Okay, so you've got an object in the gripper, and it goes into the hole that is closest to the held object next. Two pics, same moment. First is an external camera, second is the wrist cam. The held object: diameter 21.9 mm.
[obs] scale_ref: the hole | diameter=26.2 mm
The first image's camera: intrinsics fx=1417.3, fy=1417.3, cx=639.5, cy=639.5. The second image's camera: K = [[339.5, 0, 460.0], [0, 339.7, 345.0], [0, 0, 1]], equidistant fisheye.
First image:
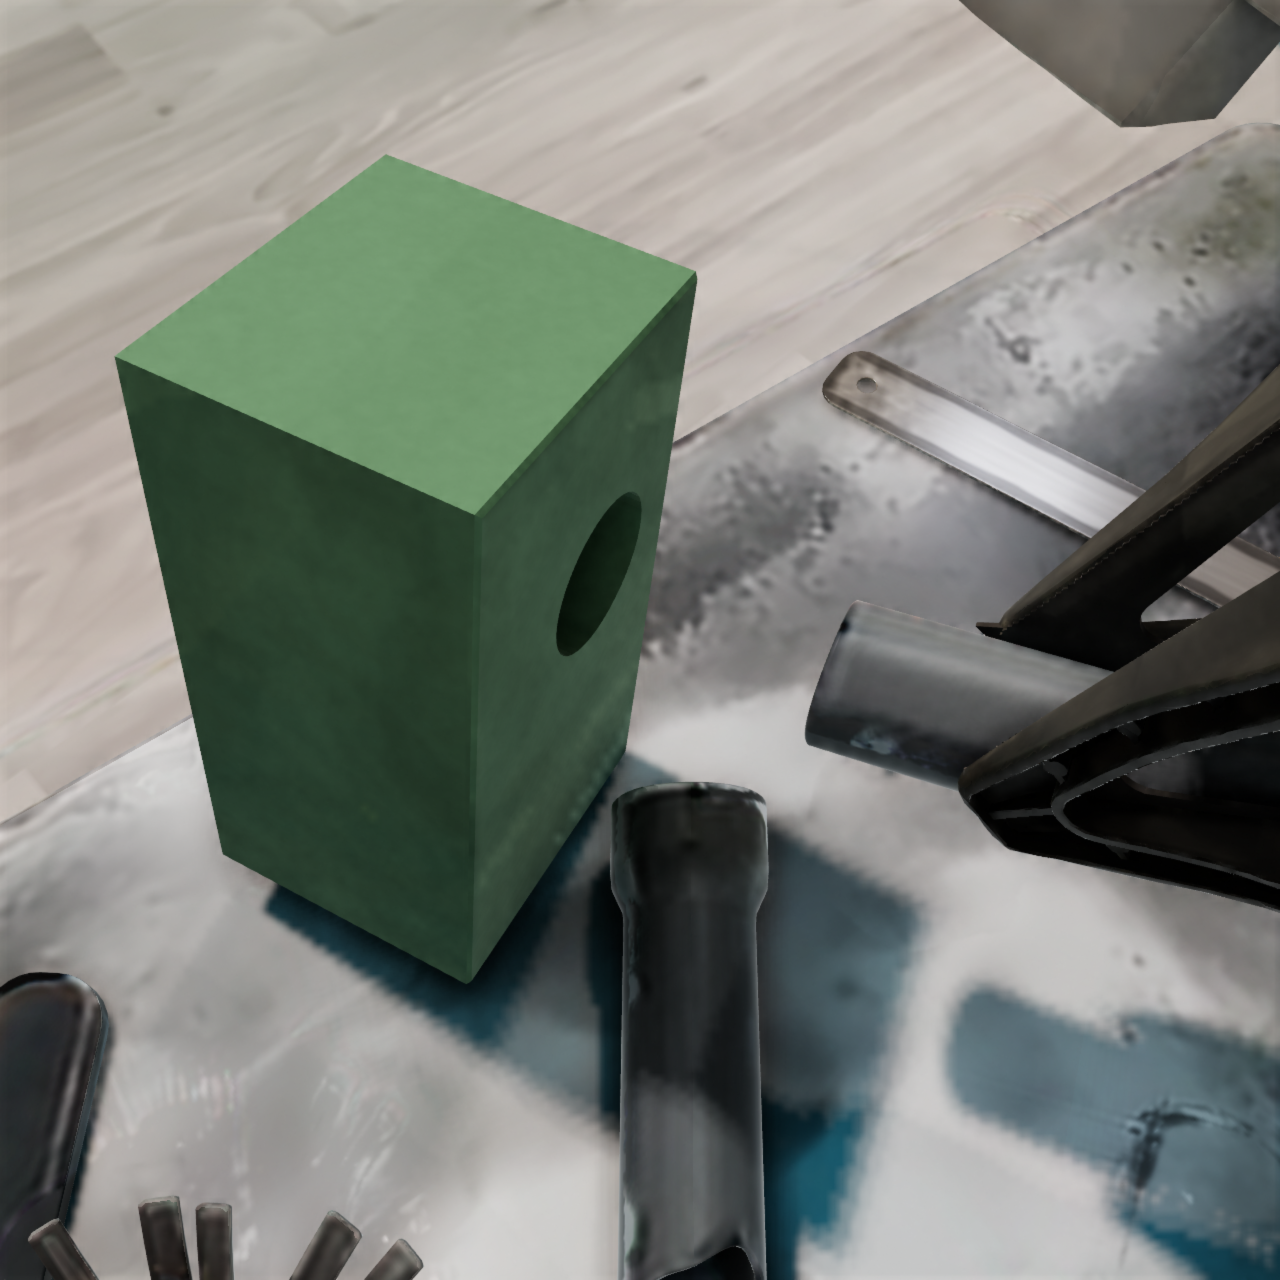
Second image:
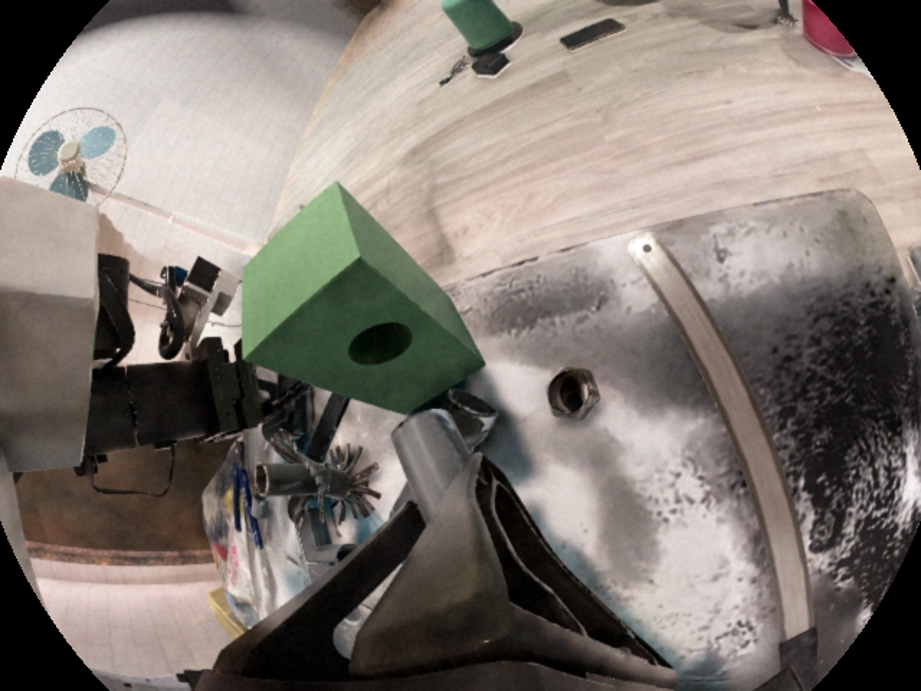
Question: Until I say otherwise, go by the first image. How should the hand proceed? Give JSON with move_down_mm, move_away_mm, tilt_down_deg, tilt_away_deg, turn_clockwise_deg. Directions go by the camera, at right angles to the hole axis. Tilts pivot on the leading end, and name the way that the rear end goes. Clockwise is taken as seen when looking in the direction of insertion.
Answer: {"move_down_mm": 0.6, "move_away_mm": -3.1, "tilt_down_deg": 7, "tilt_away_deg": 2, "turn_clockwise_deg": 0}

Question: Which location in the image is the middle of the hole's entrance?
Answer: (600, 574)

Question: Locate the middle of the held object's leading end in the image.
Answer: (828, 671)

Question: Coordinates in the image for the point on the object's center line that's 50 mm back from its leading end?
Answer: (1186, 777)

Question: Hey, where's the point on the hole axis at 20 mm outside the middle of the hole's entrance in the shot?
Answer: (722, 628)

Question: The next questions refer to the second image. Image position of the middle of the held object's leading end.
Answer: (420, 425)

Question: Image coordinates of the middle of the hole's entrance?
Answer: (380, 345)

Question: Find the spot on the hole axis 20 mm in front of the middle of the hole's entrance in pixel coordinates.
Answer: (396, 388)

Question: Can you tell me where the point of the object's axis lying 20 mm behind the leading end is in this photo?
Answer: (443, 476)

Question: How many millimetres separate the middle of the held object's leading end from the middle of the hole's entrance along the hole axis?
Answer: 36.1 mm

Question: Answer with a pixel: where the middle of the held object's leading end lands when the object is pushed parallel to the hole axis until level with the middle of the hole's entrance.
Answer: (388, 343)

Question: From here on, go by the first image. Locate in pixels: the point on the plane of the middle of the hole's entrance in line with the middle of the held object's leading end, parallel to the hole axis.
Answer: (607, 573)
